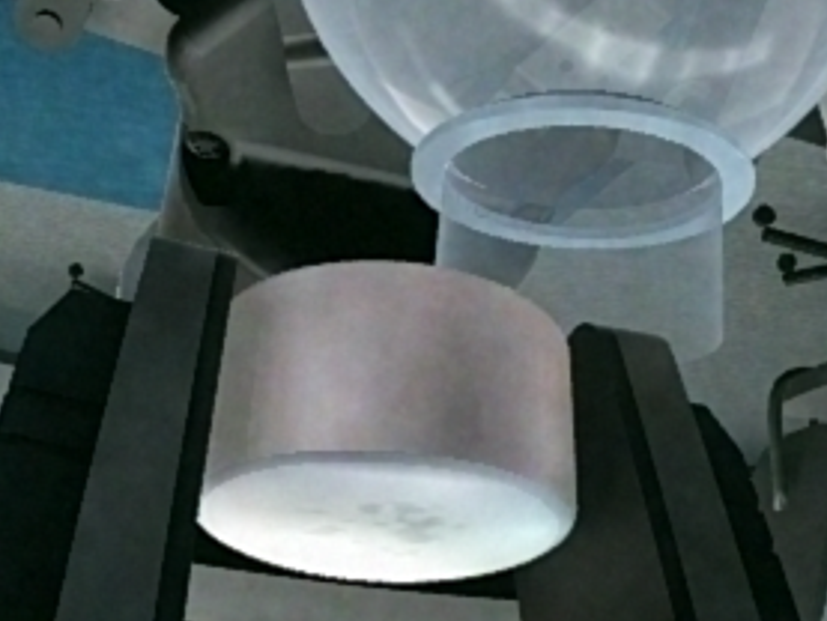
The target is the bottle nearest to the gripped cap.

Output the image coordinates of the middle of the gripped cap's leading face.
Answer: (388, 361)
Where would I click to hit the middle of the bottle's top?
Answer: (582, 190)
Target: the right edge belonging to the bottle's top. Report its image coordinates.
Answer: (750, 202)
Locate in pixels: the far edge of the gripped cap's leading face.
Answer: (397, 435)
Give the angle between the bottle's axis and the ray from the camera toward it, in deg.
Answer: 66.6°
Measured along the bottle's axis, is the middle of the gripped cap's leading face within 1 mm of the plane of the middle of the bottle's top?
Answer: No
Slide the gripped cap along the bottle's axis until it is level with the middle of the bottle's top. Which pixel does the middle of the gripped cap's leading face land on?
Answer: (409, 173)
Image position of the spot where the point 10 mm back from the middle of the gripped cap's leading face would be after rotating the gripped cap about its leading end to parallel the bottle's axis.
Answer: (374, 479)
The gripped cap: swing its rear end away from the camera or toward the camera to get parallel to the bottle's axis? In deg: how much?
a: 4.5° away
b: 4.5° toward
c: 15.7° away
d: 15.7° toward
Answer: c
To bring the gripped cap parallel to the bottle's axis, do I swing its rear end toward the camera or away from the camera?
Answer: Away
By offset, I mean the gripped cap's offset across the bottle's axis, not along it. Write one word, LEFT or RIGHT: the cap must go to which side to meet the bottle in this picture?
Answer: RIGHT
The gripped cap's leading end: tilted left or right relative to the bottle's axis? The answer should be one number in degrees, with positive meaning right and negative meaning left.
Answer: -4.5
